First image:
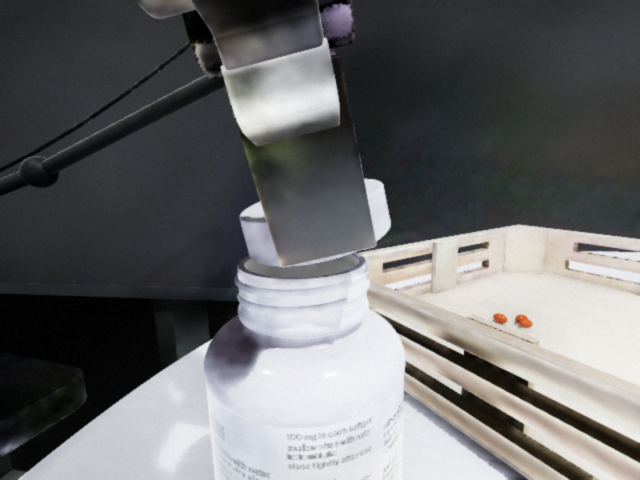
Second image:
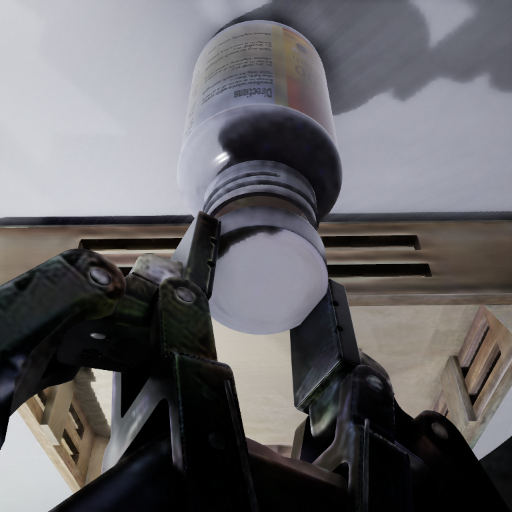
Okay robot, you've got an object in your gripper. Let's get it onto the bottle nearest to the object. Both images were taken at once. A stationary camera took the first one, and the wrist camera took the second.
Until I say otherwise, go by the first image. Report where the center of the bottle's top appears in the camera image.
[302, 260]
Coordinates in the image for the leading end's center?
[319, 235]
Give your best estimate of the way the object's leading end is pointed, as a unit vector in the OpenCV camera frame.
[0.22, 0.93, 0.31]
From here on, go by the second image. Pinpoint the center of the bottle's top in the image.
[260, 235]
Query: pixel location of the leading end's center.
[260, 262]
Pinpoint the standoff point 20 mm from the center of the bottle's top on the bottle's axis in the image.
[260, 284]
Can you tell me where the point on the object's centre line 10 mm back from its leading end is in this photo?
[260, 281]
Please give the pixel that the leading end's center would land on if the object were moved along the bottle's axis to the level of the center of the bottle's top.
[260, 248]
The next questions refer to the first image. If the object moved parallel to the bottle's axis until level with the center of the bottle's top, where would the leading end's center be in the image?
[319, 257]
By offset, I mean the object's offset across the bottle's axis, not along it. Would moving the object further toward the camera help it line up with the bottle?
Yes
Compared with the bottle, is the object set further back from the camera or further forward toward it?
Further back
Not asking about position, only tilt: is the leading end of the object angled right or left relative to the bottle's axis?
right
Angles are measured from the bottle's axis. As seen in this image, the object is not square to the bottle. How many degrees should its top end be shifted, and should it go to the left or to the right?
11 degrees, to the right
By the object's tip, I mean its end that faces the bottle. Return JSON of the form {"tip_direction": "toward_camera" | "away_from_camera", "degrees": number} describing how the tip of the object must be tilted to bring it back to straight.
{"tip_direction": "toward_camera", "degrees": 7}
